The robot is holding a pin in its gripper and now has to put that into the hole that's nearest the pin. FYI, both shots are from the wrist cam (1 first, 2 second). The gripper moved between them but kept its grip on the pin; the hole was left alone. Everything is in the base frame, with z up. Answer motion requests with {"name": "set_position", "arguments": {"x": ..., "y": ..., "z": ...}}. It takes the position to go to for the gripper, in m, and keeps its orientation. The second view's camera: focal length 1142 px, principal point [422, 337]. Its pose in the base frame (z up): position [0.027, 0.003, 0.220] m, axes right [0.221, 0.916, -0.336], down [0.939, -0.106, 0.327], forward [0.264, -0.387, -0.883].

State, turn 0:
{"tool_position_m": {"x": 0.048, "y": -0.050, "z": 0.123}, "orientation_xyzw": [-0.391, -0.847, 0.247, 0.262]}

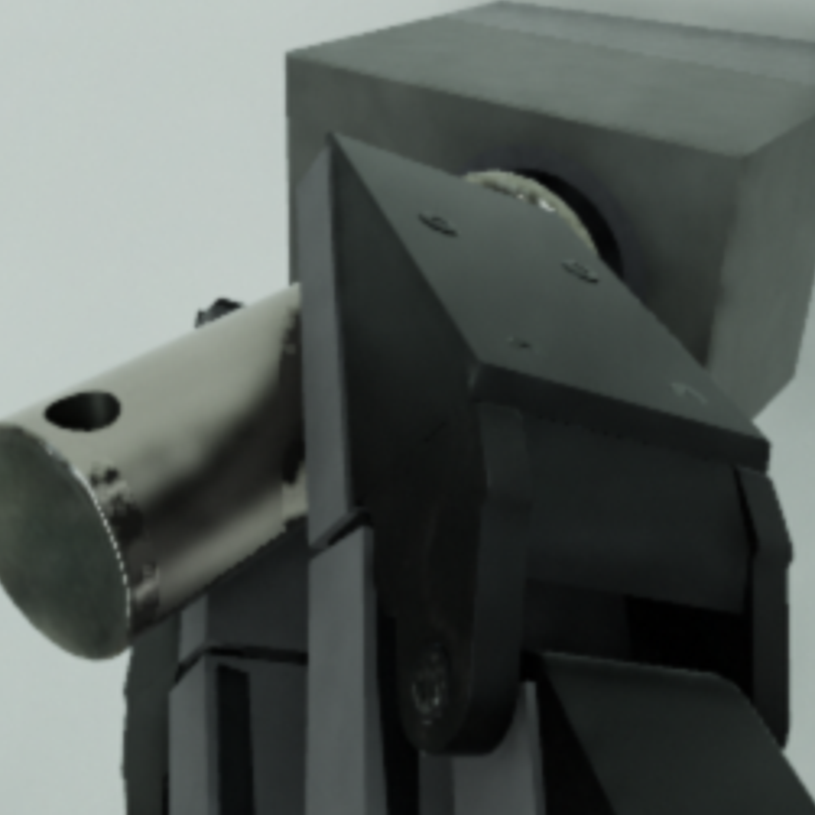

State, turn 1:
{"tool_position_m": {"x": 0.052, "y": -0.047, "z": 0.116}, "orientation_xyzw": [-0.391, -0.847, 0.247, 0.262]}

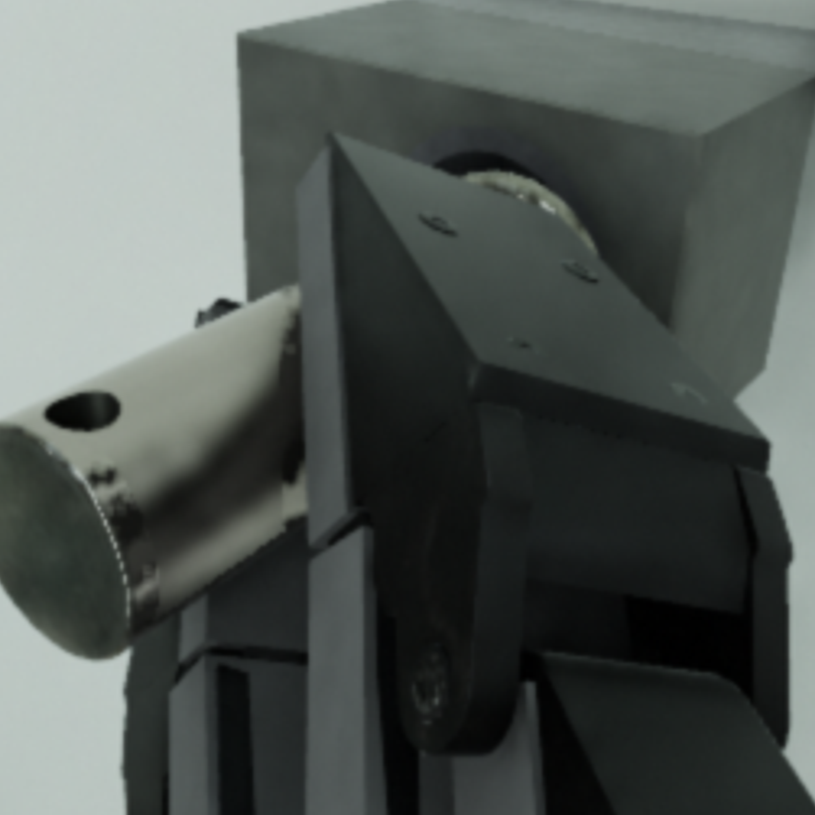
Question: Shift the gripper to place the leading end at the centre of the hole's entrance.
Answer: {"name": "set_position", "arguments": {"x": 0.052, "y": -0.054, "z": 0.103}}
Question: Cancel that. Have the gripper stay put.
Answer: {"name": "set_position", "arguments": {"x": 0.052, "y": -0.047, "z": 0.116}}
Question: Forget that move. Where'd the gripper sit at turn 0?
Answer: {"x": 0.048, "y": -0.050, "z": 0.123}
